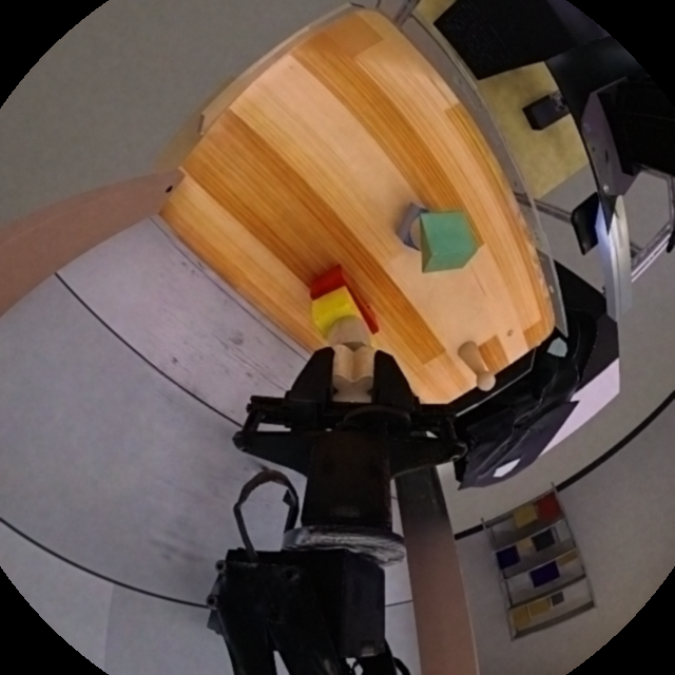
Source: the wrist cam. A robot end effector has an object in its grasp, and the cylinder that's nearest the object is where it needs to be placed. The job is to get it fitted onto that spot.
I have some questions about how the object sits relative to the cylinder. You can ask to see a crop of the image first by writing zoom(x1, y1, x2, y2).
zoom(300, 300, 410, 410)
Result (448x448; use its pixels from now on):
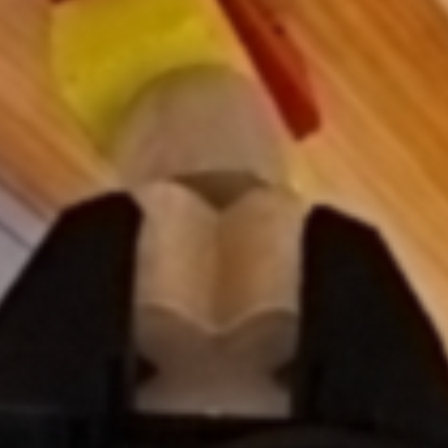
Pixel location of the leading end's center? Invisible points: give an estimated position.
[218, 251]
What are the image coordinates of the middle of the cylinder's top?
[213, 241]
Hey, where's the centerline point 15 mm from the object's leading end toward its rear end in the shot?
[215, 321]
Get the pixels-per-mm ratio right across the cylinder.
6.5
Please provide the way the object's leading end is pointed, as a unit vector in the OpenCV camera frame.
[0.07, -0.60, 0.80]
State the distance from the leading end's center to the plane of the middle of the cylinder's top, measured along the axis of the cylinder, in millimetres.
4
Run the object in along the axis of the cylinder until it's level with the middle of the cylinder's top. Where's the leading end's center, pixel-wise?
[215, 233]
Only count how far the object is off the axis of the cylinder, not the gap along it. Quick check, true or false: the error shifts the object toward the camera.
True
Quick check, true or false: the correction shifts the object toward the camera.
False
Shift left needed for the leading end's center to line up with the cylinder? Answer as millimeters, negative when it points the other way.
+1
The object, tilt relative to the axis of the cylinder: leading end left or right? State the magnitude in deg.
7° right
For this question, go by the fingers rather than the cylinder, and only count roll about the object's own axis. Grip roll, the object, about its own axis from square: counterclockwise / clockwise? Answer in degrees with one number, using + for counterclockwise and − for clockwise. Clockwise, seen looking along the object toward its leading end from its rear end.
+1
